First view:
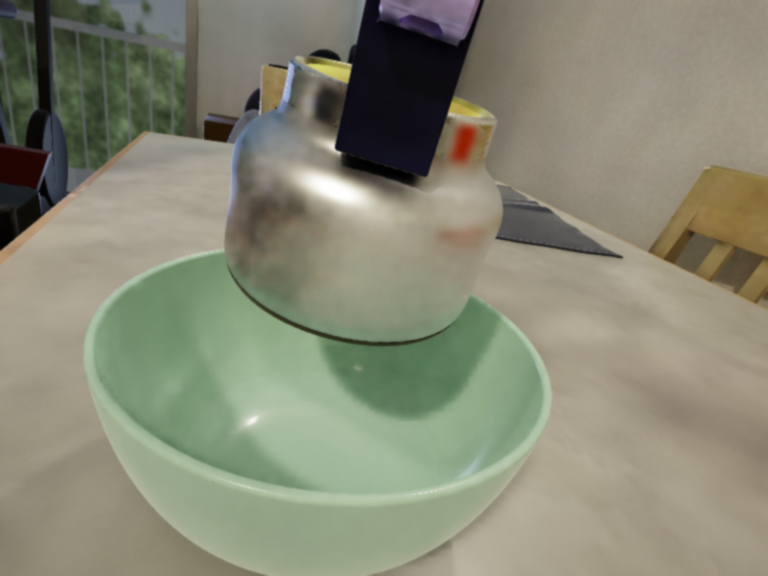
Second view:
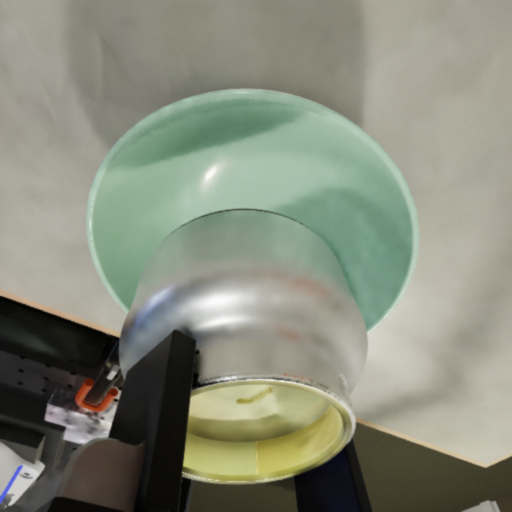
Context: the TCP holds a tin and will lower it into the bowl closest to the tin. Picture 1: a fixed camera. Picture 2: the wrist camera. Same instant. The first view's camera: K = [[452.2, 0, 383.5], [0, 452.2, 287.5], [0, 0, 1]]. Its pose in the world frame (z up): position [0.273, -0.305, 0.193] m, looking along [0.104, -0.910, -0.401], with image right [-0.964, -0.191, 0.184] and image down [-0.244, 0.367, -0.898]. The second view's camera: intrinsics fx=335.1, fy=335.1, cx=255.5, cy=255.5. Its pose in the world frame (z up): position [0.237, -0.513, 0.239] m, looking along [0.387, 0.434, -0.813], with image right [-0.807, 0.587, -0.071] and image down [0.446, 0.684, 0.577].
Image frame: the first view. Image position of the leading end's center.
x=348, y=272
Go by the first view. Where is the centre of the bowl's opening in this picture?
x=337, y=321
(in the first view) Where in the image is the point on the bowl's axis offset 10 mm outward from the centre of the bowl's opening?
x=341, y=296
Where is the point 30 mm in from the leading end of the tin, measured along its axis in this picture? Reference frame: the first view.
x=369, y=189
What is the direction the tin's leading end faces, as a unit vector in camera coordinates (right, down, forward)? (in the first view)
[-0.26, 0.83, 0.49]
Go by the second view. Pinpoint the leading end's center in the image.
x=242, y=291
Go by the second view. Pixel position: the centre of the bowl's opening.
x=248, y=268
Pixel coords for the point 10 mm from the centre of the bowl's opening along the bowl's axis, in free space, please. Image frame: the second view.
x=246, y=281
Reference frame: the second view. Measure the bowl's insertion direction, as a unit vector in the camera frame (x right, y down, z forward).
[0.07, -0.58, 0.81]
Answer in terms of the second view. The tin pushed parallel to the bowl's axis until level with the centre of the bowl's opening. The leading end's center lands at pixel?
x=247, y=264
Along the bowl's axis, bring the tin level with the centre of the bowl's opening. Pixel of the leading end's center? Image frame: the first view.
x=340, y=319
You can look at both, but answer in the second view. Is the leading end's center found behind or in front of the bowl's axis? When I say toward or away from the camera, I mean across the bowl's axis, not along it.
In front
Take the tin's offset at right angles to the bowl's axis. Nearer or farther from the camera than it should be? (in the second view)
nearer
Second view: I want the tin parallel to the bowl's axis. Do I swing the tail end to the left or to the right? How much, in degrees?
Left, 8°
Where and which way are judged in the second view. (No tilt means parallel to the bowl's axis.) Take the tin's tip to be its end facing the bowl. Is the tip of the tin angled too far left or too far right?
Too far left
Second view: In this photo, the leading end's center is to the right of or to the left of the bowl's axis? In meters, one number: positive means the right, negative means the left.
-0.001
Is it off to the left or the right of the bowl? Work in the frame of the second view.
left
